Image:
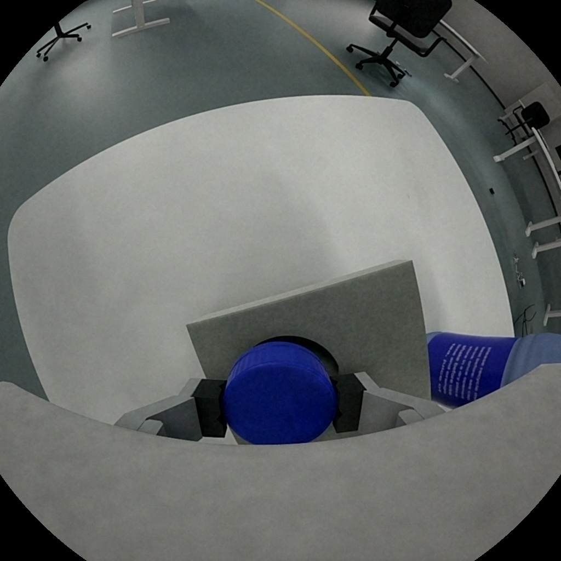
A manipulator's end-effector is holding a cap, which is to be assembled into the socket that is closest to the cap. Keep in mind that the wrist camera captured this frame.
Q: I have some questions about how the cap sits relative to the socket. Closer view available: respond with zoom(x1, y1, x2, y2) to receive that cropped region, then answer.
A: zoom(180, 270, 380, 470)
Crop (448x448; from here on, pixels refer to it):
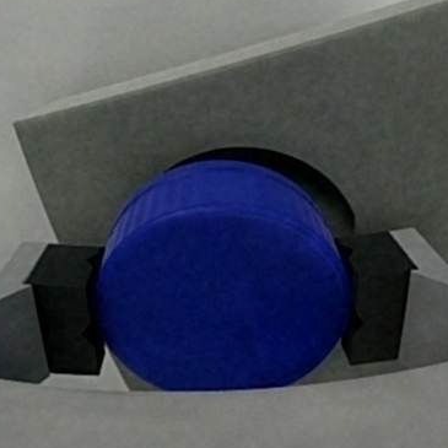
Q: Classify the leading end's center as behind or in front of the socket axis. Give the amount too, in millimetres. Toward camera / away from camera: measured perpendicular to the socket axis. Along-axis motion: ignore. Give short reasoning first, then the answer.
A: Leading end at [220, 261], socket at [243, 254]
Gap along the axis ≈ 6.2 mm
Pushed straight in, it lands at [224, 245]
Its miss has a component of 5.3 px toward the viewer
Scale that way ≈ 4.39 px/mm
Offset = 5.3 / 4.39 = 1.2 mm
Final answer: In front, 1.2 mm
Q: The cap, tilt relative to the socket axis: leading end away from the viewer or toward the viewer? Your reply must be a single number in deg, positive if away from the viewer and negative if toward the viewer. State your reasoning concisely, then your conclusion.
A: If it were straight, the cap would be seen about 32° from end-on
It's seen about 30° from end-on
Its back end leans 32 - 30 = 2° toward the viewer, so its leading end points away from the viewer
Final answer: 2
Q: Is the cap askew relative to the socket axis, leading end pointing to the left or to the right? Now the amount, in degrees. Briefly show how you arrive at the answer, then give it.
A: Leading end at [220, 261]
10 mm back along its center line: [221, 291]
If it were straight, that would be at [212, 291]
The difference has a component of 8.7 px to the right
At about 6.1 px/mm, that's 8.7 / 6.1 = 1.4 mm
Its back end leans asin(1.4 / 10) = 8° that way, so its leading end points to the left
Final answer: Left, 8°
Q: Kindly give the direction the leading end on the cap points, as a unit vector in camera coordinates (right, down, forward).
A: [-0.03, -0.08, 1.00]
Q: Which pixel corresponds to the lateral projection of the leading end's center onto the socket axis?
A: [240, 271]
